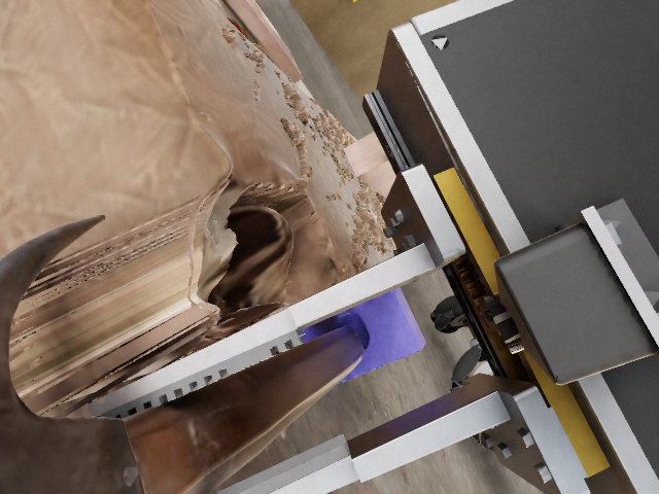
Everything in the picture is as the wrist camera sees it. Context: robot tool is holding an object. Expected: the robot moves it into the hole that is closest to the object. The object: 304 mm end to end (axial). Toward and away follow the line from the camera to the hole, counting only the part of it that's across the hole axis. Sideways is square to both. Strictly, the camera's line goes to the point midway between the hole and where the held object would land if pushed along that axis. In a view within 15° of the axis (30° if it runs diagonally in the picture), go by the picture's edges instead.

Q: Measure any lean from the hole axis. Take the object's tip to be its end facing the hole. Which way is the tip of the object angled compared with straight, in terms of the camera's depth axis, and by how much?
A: Away from the camera, 5°
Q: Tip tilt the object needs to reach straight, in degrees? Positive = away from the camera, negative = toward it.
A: -5°
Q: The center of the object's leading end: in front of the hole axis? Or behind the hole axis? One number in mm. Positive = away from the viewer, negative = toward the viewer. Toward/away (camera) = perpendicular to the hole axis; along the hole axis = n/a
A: 7.9
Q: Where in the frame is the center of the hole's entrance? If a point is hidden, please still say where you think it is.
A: [353, 332]
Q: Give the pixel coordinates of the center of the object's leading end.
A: [348, 345]
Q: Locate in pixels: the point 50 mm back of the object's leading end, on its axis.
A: [333, 354]
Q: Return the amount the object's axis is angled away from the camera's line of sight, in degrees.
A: 13°
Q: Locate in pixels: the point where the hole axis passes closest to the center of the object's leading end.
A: [352, 332]
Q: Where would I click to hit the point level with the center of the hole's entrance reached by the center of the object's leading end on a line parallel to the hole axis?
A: [349, 344]
